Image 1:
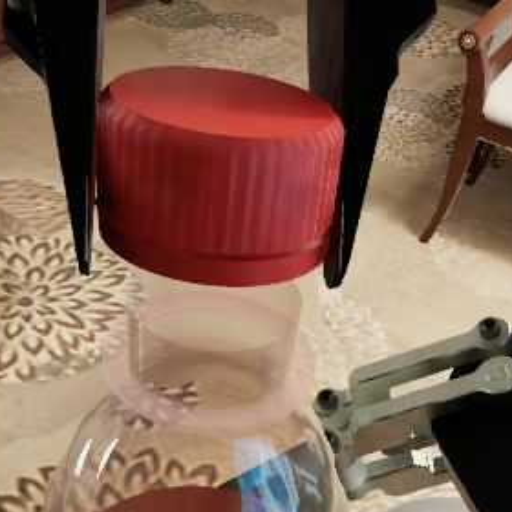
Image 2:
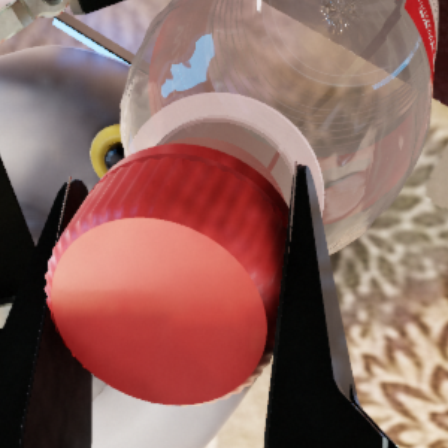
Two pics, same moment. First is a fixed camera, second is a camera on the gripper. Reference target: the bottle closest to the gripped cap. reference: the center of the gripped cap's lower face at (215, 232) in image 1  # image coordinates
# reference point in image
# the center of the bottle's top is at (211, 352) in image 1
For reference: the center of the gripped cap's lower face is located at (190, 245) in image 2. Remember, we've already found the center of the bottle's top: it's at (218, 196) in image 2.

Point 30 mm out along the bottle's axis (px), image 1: (226, 170)
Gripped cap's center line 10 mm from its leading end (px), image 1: (220, 159)
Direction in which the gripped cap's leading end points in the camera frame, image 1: [-0.15, 0.78, 0.60]
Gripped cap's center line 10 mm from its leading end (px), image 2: (171, 284)
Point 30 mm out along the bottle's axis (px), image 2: (166, 272)
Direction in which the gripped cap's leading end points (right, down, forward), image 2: [0.27, -0.48, 0.84]
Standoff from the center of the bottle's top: 20.9 mm
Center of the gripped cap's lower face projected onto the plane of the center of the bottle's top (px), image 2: (223, 195)
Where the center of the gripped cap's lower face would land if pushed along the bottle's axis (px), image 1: (206, 352)
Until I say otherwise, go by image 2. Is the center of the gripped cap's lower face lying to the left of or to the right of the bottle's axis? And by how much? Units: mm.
Right, 0.8 mm
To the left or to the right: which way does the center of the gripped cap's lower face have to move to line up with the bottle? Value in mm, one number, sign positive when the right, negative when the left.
-0.8
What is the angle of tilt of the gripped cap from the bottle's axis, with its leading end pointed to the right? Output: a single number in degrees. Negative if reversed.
-0.7
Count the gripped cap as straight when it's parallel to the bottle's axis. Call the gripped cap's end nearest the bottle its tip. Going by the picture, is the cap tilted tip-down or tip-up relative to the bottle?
tip-up
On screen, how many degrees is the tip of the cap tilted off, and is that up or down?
7.5°, up
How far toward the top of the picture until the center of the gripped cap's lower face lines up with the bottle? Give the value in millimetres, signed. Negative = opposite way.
-0.2
